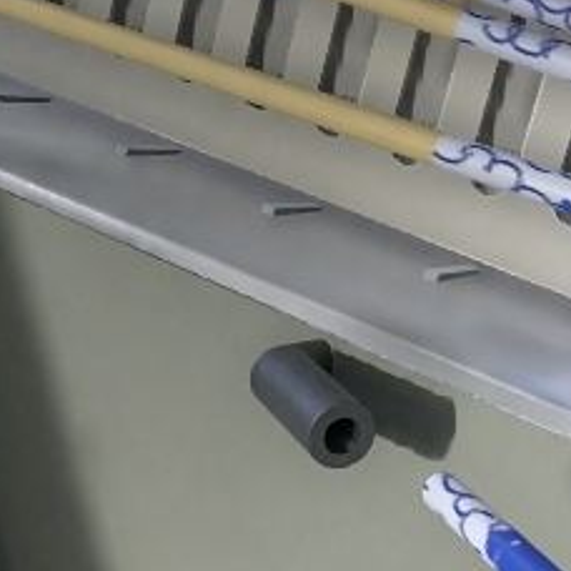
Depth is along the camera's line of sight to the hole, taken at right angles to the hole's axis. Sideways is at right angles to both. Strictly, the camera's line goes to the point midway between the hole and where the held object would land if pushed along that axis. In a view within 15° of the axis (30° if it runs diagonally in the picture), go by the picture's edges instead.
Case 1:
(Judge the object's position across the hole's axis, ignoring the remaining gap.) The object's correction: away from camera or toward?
Toward the camera.
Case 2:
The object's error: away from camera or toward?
Away from the camera.
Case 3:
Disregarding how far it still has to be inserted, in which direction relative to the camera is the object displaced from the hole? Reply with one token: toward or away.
away
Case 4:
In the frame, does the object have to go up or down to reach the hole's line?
It has to go down in the frame.
